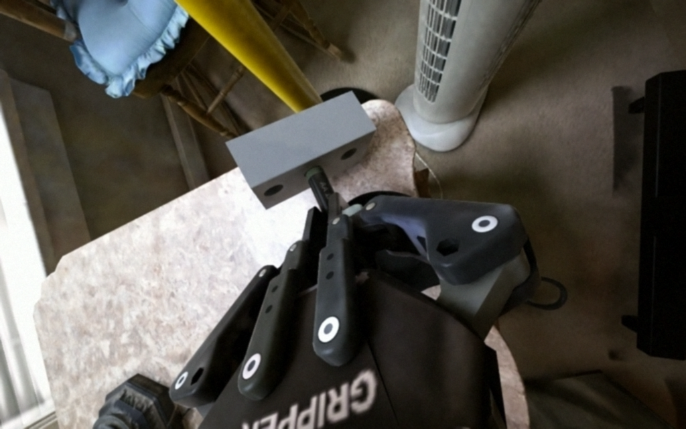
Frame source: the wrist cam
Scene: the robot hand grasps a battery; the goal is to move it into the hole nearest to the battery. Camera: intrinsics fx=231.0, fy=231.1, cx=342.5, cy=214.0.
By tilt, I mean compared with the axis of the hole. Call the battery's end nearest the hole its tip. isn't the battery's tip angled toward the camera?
no

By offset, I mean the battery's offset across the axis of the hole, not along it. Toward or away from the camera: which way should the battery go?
Away from the camera

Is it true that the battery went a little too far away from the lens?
No

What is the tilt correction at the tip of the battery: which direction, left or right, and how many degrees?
Left, 5°

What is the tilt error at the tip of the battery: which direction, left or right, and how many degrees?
Right, 5°

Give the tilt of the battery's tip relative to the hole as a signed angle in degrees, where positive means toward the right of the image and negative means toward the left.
+5°
